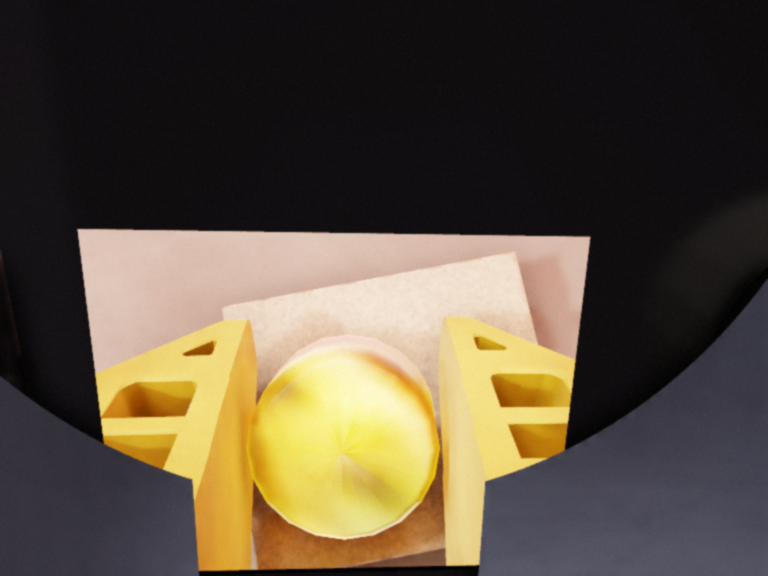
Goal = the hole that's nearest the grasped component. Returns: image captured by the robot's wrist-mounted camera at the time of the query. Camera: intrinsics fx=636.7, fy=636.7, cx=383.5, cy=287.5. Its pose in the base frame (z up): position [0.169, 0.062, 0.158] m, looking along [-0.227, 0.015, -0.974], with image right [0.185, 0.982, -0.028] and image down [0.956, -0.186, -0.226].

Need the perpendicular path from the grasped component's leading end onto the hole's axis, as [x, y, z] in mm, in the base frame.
[-0.1, 0.1, 0.0]

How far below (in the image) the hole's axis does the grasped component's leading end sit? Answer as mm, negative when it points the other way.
0

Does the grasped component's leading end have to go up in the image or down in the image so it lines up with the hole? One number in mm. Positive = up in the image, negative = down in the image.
0

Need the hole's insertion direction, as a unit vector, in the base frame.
[0.00, 0.00, -1.00]

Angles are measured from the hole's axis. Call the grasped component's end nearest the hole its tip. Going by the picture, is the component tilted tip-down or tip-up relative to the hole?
tip-up

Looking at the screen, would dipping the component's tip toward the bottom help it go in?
Yes

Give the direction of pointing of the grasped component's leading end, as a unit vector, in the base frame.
[-0.34, 0.06, -0.94]

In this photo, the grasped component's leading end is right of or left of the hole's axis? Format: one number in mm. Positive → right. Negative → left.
0

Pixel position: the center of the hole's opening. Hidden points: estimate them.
[352, 417]

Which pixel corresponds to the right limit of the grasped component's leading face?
[434, 417]

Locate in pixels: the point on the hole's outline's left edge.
[271, 417]

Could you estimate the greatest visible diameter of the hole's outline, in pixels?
168 px

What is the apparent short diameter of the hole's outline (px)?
162 px

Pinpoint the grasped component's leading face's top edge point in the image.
[348, 334]

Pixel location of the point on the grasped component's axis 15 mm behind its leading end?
[342, 448]

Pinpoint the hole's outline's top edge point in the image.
[353, 336]

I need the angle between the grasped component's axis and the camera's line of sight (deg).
19 deg

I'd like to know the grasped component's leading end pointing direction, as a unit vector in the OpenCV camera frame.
[0.02, -0.13, 0.99]

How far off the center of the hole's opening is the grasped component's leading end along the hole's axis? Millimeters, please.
Can't tell exactly when looking along the axis: about 0 to 10 mm. A side view would settle it.

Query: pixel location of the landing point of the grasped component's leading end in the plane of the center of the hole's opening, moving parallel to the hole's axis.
[352, 418]
